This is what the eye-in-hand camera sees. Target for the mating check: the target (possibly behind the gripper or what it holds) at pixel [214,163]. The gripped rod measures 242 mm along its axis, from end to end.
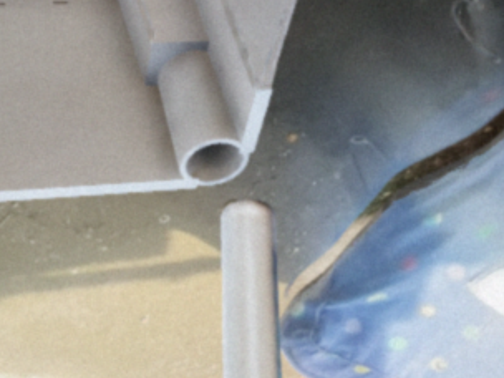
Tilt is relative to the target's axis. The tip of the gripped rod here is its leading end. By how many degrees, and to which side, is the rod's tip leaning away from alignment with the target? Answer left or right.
12 degrees, right

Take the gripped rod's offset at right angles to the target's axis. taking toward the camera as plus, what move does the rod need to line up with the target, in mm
+13.1 mm

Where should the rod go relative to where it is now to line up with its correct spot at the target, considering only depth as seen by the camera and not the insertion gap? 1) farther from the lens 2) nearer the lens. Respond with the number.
2

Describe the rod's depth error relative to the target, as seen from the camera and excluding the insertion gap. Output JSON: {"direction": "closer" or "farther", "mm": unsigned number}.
{"direction": "farther", "mm": 13.1}

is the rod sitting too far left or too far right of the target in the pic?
too far right

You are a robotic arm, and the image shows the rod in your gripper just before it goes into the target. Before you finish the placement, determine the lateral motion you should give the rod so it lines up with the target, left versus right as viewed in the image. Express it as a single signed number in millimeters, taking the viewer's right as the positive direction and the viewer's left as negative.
-4.8 mm
